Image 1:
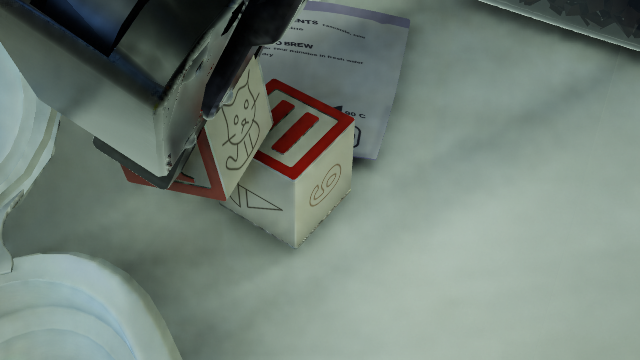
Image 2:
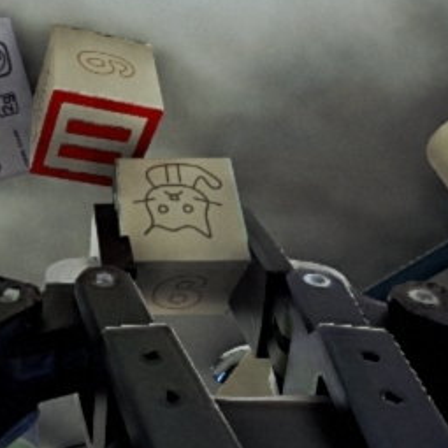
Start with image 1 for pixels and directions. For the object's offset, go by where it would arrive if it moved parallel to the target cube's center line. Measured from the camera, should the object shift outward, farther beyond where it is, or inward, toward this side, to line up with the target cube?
Outward
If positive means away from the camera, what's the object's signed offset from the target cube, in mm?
-11 mm
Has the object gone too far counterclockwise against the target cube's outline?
Yes
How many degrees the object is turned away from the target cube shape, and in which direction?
14.5° counterclockwise
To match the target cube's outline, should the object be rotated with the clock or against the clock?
with
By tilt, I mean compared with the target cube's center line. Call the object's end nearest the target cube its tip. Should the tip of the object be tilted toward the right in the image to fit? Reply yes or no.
no
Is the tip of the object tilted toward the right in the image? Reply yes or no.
yes
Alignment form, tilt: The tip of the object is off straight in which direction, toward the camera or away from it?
The tip is off straight by 4.9° toward the camera.
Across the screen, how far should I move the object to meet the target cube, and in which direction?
23 mm to the right
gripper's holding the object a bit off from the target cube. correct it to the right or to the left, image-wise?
to the right
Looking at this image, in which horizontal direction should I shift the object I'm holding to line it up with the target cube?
To the right.
